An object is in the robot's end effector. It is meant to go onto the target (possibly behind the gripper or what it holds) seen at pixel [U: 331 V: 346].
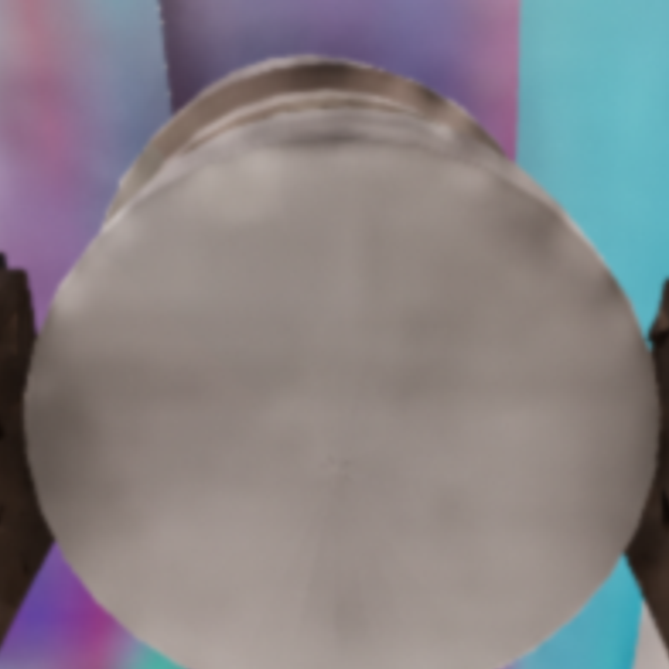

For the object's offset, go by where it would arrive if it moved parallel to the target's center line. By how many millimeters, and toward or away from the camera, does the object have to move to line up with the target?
2 mm toward the camera.
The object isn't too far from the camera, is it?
Yes, it is.
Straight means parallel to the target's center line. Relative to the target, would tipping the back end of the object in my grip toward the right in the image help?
Yes
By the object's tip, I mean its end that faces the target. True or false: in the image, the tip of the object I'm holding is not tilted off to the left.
True
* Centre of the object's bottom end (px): (340,390)
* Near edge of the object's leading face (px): (273,113)
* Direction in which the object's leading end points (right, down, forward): [0.04, -0.47, 0.88]
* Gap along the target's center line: 7 mm
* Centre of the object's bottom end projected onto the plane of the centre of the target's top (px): (334,367)
